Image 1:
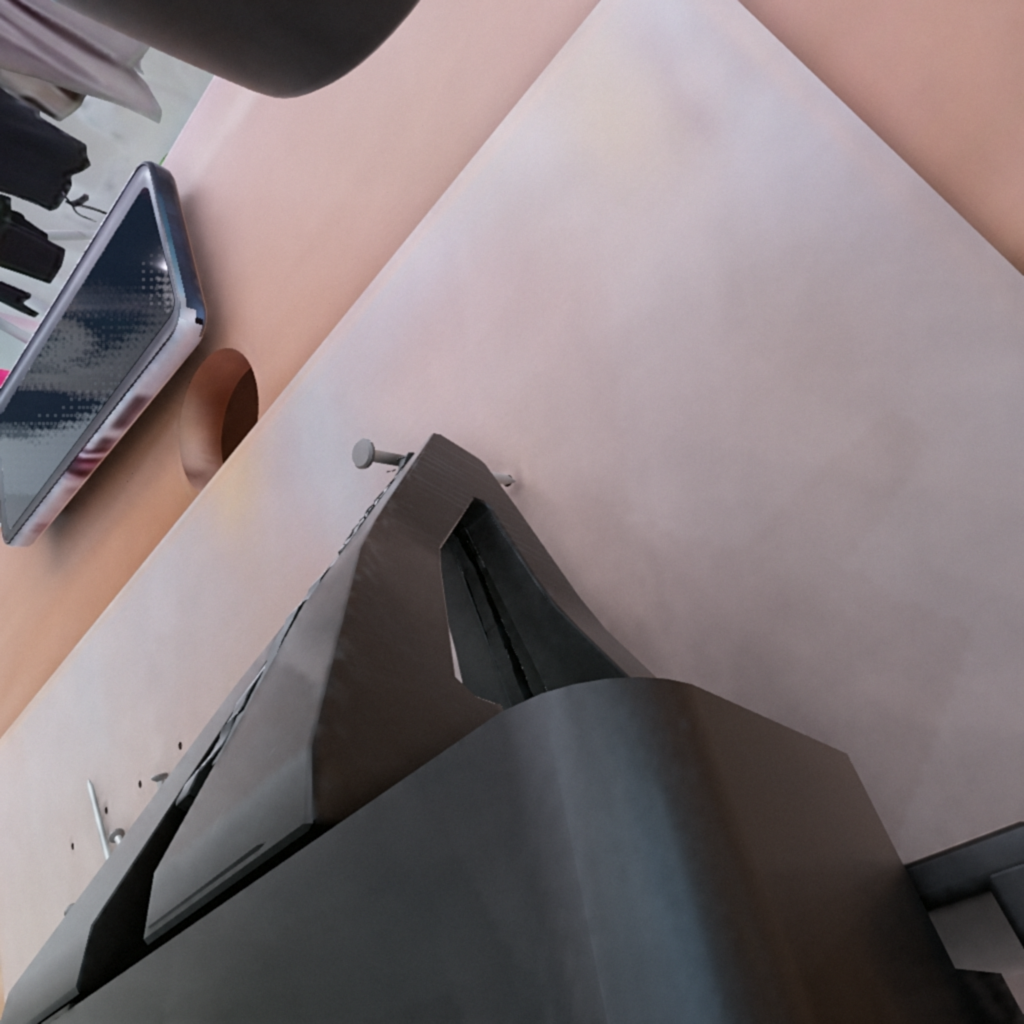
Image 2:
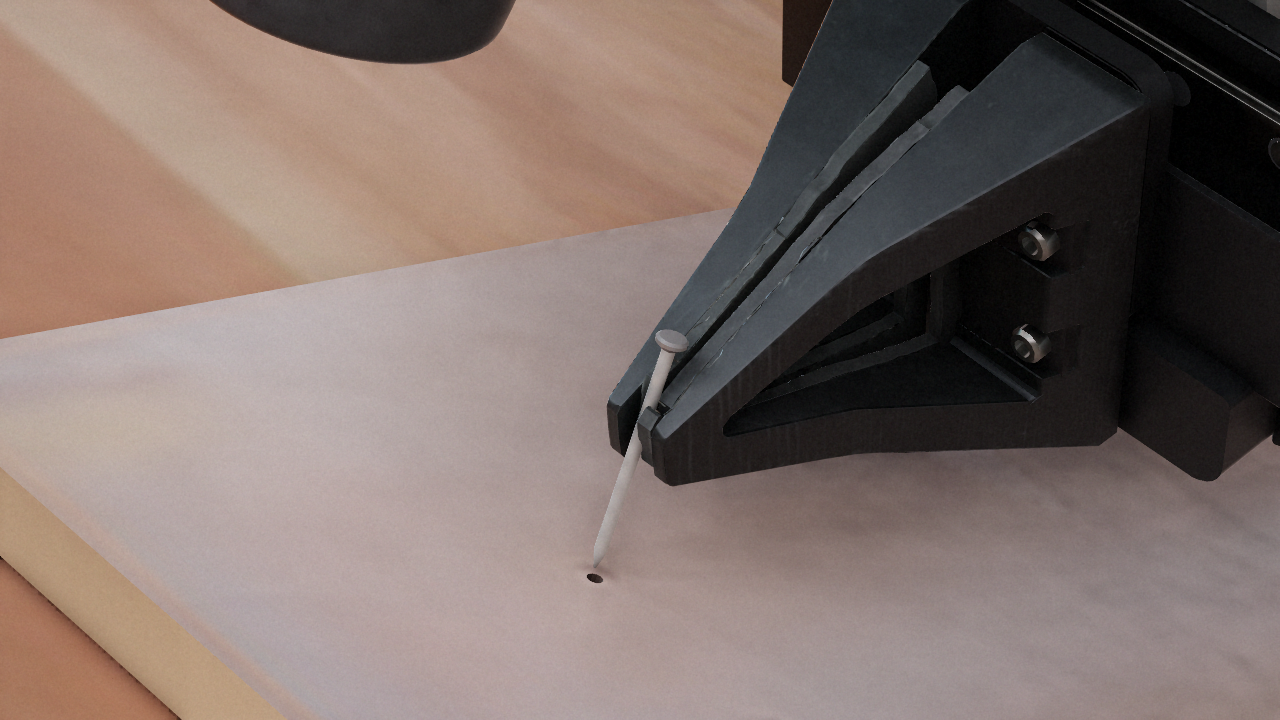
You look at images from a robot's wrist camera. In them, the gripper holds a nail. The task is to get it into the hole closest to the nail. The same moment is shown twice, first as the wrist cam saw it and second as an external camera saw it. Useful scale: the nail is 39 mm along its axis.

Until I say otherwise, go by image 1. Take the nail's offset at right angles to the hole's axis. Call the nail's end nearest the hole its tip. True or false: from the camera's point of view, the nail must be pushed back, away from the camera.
True

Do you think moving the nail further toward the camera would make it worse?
Yes

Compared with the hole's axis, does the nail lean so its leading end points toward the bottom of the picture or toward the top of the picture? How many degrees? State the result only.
0°

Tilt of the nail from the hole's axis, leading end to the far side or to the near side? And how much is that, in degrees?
1° to the near side
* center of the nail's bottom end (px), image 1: [515, 481]
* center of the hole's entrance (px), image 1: [507, 480]
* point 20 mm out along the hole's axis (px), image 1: [438, 467]
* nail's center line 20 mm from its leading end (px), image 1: [444, 468]
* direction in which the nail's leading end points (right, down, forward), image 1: [0.62, 0.07, 0.78]
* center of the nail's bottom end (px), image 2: [594, 567]
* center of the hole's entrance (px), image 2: [594, 578]
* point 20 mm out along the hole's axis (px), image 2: [634, 459]
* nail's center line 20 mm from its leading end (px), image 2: [634, 449]
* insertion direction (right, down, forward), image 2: [-0.28, 0.85, 0.44]
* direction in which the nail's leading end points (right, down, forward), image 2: [-0.29, 0.85, 0.45]
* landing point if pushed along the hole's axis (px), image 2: [593, 569]
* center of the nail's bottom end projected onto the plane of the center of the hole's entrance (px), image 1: [516, 481]
